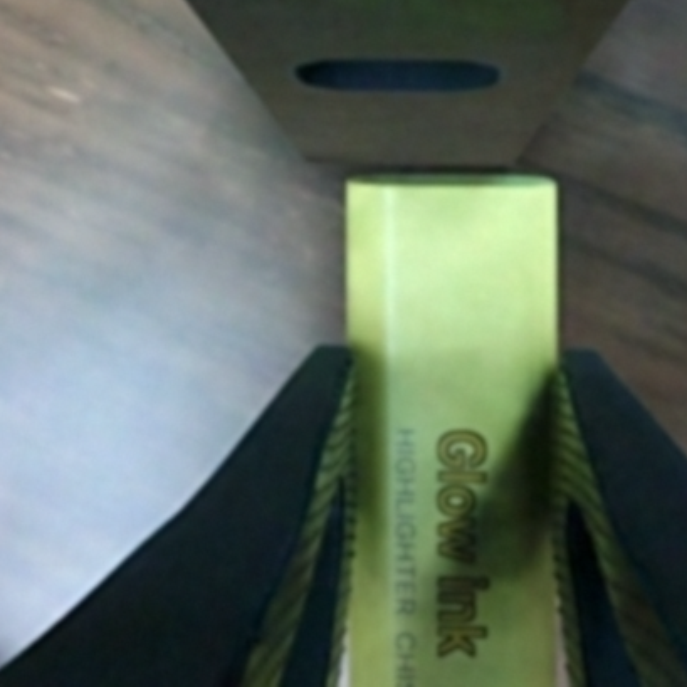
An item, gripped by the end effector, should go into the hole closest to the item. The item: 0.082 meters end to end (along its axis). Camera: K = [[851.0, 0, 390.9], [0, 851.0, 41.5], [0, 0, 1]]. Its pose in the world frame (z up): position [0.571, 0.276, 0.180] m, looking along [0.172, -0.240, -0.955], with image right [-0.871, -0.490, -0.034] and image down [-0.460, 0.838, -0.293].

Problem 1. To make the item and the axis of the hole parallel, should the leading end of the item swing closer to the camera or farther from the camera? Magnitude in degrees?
farther, 13 degrees
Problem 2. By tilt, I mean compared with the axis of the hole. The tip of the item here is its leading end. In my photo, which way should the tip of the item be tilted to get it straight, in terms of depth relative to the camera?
Away from the camera
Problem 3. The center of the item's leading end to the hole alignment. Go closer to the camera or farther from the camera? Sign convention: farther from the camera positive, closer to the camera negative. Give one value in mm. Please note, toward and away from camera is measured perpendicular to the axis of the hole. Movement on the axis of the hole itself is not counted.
7
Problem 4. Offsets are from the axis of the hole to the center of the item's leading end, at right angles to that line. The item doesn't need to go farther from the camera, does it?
Yes, it does.
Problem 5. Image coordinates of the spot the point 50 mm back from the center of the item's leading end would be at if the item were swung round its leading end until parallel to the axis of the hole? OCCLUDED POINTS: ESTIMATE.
[452, 682]
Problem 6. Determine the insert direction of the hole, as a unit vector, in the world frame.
[0.47, -0.88, 0.00]
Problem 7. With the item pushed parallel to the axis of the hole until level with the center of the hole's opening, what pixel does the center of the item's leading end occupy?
[450, 63]
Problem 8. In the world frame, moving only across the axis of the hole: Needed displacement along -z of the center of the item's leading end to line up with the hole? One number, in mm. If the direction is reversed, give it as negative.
7
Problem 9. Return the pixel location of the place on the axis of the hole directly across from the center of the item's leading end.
[395, 186]
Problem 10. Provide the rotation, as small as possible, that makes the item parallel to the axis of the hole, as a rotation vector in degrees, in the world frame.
[11, 6, 0]
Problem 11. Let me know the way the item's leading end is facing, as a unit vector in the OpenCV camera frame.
[0.00, -1.00, 0.07]
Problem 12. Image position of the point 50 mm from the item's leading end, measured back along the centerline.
[451, 627]
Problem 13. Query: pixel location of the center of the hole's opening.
[397, 76]
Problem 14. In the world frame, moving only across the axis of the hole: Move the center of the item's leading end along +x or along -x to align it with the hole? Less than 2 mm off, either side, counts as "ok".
+x
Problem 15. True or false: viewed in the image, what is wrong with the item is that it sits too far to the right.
True
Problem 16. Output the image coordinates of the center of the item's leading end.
[450, 179]
